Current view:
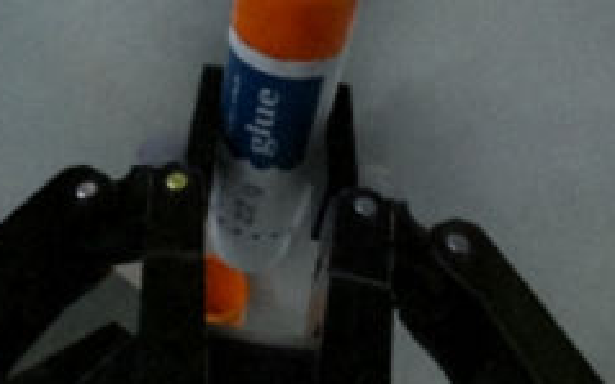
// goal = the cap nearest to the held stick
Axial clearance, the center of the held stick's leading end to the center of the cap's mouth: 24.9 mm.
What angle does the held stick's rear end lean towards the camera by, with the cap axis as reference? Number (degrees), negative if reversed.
8
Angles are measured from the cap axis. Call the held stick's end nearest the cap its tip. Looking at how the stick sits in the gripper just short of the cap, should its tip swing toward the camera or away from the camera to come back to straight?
Its tip should swing 8° toward the camera.
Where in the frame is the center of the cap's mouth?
(208, 284)
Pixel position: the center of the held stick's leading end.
(247, 243)
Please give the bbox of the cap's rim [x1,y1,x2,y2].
[171, 257, 245, 315]
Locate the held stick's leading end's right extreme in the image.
(282, 249)
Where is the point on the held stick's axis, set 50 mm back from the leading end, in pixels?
(271, 122)
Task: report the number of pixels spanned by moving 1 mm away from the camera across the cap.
2.3
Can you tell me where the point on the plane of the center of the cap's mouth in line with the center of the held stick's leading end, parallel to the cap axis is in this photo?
(237, 299)
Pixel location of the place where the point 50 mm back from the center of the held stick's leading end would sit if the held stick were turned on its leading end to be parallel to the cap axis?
(273, 106)
